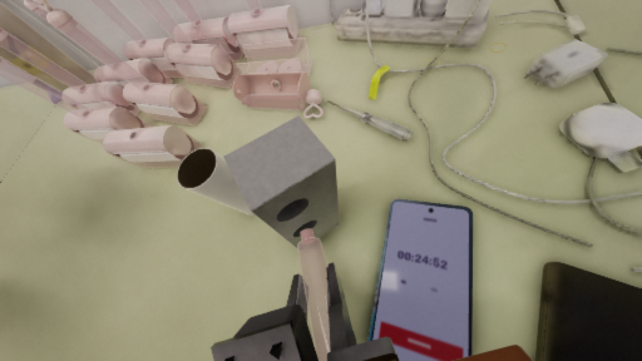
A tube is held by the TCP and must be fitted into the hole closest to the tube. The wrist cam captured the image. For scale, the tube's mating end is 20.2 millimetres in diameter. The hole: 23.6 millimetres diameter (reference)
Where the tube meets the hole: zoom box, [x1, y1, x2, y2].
[270, 190, 400, 320]
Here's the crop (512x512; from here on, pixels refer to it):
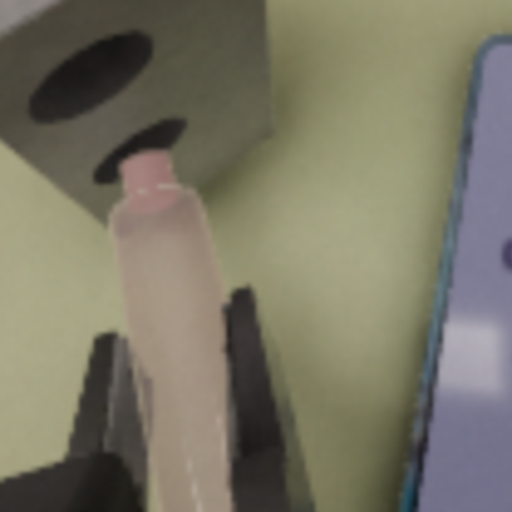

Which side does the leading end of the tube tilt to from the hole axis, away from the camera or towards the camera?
away

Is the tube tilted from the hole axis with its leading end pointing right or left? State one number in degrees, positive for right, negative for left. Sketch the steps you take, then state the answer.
Leading end at [144, 161]
50 mm back along its center line: [200, 422]
If it were straight, that would be at [280, 382]
The difference has a component of 88.2 px left
At about 5.61 px/mm, that's 88.2 / 5.61 = 15.7 mm
Its back end leans asin(15.7 / 50) = 18° that way, so its leading end points right
=> 18

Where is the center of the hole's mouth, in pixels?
[140, 151]

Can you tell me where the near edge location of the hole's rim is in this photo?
[131, 136]

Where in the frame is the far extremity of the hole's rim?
[148, 164]

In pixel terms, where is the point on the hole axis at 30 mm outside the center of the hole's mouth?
[216, 274]

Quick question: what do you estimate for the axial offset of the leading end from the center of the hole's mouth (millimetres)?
2.7

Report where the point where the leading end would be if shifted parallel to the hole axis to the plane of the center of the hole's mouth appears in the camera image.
[138, 150]
